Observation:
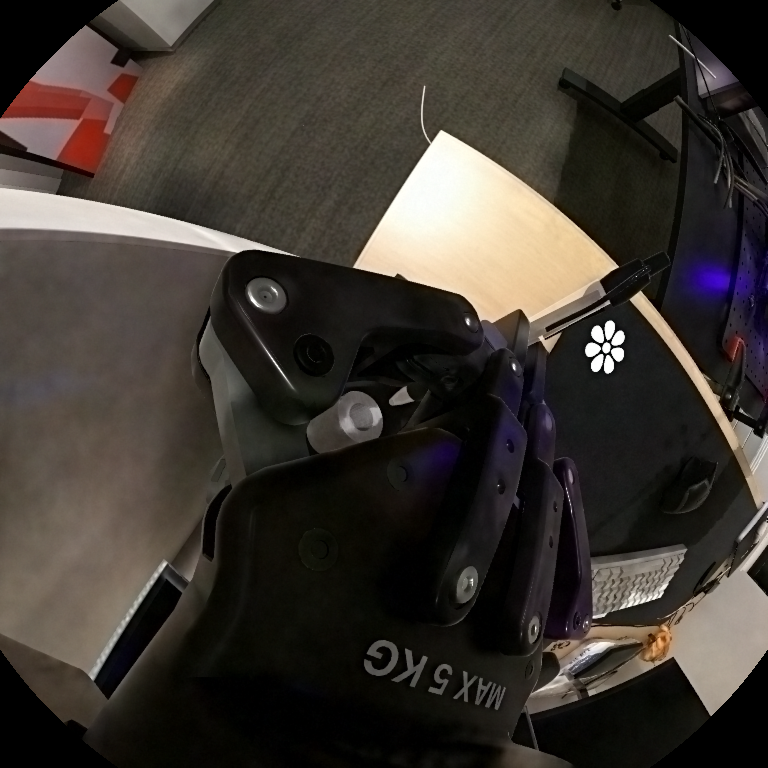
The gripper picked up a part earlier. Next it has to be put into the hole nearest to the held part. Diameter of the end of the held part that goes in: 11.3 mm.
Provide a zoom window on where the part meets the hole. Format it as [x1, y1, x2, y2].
[300, 350, 410, 460]
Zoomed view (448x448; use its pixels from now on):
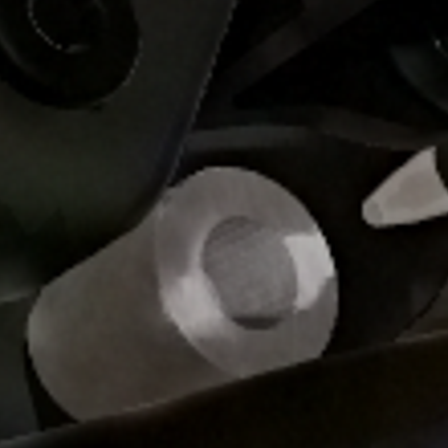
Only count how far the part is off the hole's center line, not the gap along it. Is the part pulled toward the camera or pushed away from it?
pushed
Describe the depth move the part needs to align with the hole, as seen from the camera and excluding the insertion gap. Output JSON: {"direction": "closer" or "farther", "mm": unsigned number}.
{"direction": "closer", "mm": 4}
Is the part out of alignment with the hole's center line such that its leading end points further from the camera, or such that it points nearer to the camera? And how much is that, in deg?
Nearer, 1 degree
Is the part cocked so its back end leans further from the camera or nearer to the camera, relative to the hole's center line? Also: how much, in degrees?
Further, 1 degree
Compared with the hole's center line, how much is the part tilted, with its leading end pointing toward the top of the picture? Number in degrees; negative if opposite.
0
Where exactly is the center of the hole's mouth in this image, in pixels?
(250, 272)
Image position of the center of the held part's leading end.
(372, 213)
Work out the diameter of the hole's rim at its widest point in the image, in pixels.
119 px
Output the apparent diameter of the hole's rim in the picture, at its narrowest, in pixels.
91 px
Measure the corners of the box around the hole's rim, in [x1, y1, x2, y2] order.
[201, 216, 298, 330]
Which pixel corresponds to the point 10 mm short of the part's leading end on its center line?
(425, 187)
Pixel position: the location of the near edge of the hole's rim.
(208, 292)
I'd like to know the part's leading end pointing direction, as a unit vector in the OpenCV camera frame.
[-0.64, 0.36, 0.68]
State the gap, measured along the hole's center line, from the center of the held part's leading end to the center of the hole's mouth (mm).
23 mm
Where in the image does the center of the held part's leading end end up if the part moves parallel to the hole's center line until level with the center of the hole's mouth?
(268, 263)
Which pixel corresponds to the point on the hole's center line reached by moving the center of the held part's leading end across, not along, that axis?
(354, 222)
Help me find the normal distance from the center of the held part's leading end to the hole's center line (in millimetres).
4 mm
